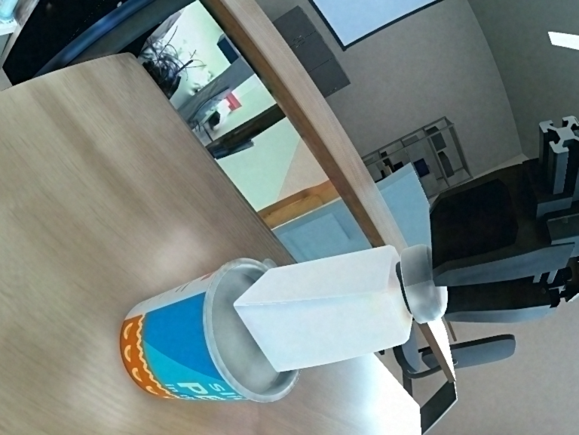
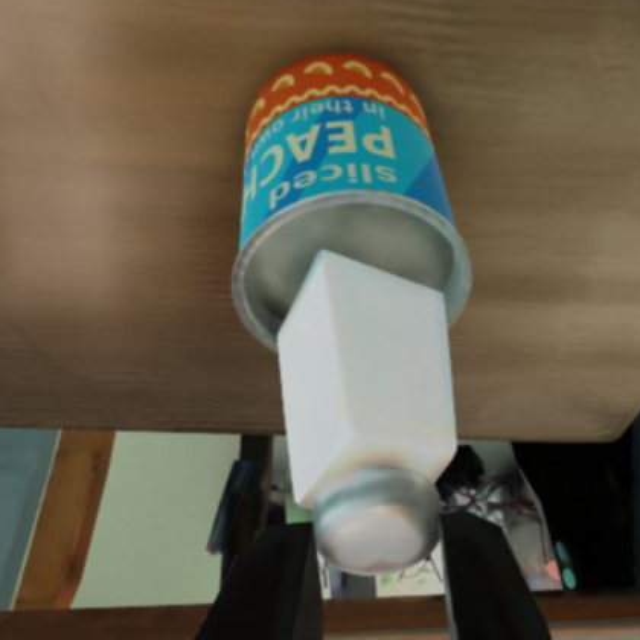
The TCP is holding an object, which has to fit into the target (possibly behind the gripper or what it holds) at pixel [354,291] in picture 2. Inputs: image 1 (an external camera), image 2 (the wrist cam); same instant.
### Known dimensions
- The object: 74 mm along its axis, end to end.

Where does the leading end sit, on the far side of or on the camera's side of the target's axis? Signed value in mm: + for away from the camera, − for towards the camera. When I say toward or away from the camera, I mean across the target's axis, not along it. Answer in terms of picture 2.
3.8
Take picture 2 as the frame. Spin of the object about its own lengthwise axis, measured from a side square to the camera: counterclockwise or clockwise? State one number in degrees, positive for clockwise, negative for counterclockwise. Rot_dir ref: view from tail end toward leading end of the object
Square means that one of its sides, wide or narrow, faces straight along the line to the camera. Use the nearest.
32
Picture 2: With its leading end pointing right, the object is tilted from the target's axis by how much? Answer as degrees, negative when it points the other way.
-1
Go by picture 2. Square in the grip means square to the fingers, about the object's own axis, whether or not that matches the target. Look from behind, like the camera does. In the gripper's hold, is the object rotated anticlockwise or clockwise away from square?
It's rotated clockwise by 33 degrees.
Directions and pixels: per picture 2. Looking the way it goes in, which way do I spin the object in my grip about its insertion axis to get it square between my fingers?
Counterclockwise
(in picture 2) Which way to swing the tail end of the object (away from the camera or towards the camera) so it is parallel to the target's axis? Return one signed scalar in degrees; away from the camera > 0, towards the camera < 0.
6
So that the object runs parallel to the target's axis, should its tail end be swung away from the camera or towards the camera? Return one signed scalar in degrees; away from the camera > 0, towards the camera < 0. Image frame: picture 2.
6
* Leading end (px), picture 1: [272, 317]
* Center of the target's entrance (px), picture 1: [263, 328]
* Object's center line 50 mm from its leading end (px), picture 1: [380, 296]
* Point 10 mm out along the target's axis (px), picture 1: [281, 323]
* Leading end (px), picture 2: [357, 314]
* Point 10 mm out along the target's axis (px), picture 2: [356, 317]
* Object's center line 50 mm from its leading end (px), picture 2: [374, 455]
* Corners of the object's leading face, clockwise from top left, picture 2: [320, 246], [444, 292], [389, 371], [272, 335]
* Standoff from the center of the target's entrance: 5.3 mm
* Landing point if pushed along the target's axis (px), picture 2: [356, 300]
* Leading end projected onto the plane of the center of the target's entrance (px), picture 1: [263, 320]
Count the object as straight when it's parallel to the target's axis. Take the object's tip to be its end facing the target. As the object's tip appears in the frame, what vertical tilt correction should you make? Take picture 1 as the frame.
Tip tilted down
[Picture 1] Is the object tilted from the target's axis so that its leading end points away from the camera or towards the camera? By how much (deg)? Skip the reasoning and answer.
Away, 4°
